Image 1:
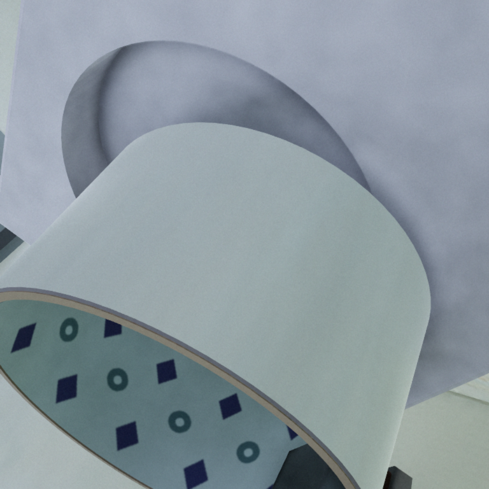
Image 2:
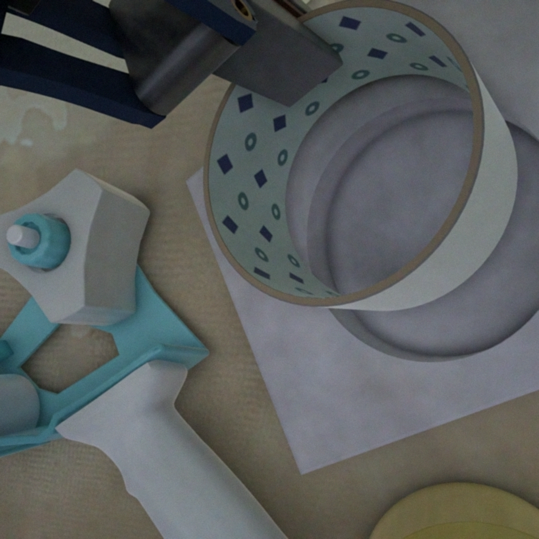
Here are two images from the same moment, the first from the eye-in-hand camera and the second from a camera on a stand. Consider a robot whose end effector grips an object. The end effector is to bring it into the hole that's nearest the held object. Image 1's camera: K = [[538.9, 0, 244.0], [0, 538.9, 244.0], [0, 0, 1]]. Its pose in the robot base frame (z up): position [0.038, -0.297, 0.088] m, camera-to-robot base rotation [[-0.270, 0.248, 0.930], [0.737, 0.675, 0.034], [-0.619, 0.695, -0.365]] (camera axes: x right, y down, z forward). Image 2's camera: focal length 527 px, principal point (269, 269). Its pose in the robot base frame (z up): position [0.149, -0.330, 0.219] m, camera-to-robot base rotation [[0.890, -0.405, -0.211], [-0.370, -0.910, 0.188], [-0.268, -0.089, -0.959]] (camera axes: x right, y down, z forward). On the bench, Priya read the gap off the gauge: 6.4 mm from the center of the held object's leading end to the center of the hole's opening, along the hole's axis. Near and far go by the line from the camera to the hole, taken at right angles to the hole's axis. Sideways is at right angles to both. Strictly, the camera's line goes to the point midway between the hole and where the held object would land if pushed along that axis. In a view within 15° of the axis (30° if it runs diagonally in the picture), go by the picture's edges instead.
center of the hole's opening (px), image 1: (206, 217)
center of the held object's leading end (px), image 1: (253, 270)
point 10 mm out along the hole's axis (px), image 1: (186, 242)
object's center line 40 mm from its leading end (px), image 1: (168, 419)
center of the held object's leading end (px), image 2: (383, 188)
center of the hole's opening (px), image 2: (419, 230)
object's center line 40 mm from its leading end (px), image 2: (327, 156)
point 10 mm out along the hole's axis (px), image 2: (407, 227)
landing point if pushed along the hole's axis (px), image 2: (391, 191)
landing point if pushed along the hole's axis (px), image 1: (264, 253)
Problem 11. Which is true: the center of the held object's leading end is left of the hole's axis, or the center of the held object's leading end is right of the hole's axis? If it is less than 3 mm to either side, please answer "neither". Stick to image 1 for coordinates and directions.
right
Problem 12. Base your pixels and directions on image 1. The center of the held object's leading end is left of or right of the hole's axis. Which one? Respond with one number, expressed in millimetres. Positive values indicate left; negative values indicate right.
-16.7
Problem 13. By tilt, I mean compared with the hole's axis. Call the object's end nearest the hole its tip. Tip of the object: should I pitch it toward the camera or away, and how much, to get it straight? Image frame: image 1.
Away, 3°
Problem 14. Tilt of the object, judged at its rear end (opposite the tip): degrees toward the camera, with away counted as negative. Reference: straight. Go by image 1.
-3°
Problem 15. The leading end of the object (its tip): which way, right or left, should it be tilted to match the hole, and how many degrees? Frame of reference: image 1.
Right, 3°
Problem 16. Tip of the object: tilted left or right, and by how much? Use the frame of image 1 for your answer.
Left by 3°
